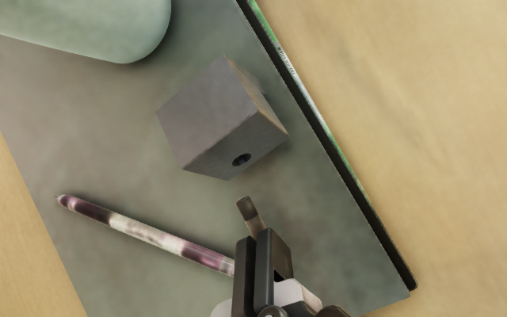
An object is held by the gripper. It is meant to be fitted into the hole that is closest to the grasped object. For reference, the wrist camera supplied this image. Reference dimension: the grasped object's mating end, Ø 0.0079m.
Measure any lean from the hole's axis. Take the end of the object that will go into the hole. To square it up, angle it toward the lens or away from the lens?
Away from the lens
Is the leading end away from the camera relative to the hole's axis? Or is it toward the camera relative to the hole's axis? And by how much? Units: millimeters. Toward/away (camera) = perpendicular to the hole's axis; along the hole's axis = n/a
6 mm away
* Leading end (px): (241, 198)
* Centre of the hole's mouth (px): (241, 159)
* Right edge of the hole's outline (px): (251, 154)
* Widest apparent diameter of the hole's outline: 22 px
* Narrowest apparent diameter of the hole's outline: 9 px
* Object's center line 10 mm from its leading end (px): (251, 216)
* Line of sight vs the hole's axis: 66.1°
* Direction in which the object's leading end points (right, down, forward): [-0.46, -0.89, -0.04]
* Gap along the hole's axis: 15 mm
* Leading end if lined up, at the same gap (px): (256, 185)
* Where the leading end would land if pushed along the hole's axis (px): (228, 172)
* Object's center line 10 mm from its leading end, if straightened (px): (251, 216)
